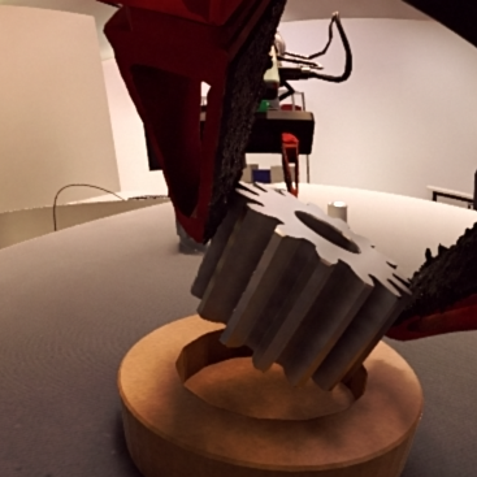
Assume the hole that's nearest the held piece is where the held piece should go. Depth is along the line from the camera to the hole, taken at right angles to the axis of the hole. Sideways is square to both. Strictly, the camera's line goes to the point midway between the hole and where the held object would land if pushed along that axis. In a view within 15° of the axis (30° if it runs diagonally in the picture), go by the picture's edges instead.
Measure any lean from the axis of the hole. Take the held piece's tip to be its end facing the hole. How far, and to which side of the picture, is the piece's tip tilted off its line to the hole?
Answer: 25° to the left
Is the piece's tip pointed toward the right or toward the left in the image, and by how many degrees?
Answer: Toward the left, 25°
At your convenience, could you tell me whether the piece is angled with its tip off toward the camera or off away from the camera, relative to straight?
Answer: Away
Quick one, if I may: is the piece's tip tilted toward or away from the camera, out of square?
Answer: Away
